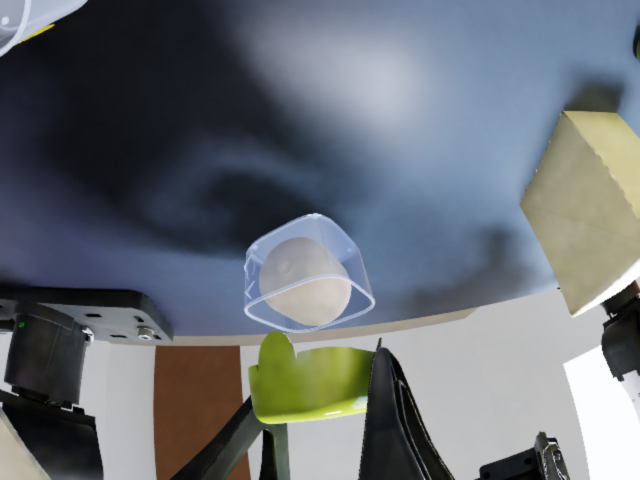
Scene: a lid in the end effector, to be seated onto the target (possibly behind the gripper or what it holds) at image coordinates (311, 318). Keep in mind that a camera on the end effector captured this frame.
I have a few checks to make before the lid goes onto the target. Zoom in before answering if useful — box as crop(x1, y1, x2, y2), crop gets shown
crop(230, 290, 390, 450)
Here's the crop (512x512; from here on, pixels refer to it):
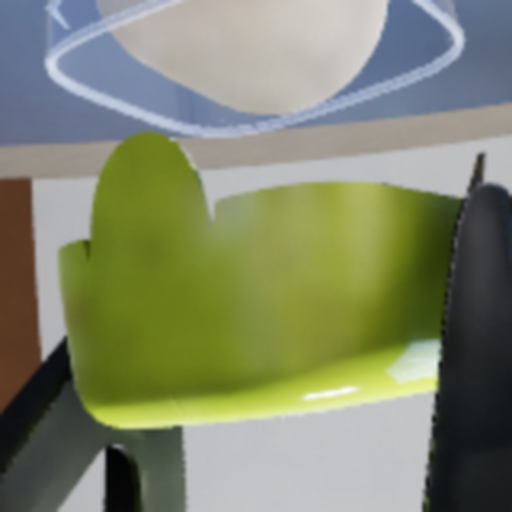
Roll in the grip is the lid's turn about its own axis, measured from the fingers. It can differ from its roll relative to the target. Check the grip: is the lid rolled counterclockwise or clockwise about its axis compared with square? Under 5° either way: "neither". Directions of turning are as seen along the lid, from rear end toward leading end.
Counterclockwise
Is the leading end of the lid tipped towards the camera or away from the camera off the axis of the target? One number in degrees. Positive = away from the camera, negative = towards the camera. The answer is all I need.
-1
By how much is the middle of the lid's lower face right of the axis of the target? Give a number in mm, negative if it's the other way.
-0.2
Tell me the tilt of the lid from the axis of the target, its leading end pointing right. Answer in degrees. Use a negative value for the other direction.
0
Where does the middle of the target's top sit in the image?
x=261, y=91
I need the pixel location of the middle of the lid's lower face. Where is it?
x=270, y=165
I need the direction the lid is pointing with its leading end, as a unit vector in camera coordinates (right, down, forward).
[-0.14, -0.81, 0.58]
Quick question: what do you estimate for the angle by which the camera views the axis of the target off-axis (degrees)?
69
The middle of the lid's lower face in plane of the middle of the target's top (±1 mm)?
No
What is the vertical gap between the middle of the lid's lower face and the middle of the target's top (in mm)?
9.9
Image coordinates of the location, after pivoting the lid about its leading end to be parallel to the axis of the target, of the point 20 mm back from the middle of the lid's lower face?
x=293, y=323
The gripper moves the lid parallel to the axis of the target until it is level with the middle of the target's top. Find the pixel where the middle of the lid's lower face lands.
x=259, y=91
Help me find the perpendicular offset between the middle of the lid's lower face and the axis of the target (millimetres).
0.2
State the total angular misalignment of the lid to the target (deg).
1
